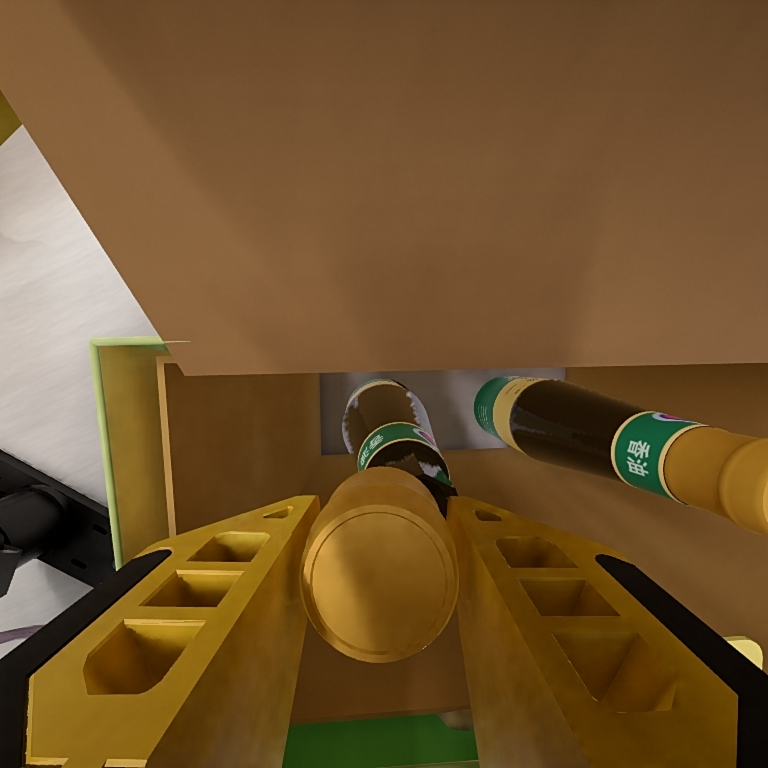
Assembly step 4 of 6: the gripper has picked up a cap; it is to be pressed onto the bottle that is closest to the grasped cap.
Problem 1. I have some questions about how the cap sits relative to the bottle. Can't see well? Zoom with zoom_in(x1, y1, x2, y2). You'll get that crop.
zoom_in(270, 410, 570, 710)
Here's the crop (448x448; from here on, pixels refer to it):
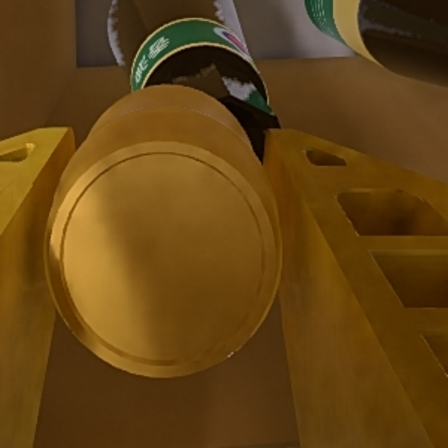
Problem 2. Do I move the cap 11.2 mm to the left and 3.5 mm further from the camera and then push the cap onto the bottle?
Not yet. That move goes the wrong way. Tilt the cap's tail end 3° to the right and 9° further from the camera, pivoting on its leading end. Move the cap 11.2 mm to the right and 3.5 mm further from the camera. Then guide it straight on.
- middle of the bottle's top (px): [224, 163]
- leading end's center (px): [167, 171]
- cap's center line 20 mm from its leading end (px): [165, 213]
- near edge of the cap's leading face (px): [146, 86]
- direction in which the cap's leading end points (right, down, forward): [0.02, 0.07, 1.00]
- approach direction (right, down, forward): [-0.07, -0.06, 1.00]
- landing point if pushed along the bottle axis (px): [166, 162]
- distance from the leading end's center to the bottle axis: 11.8 mm
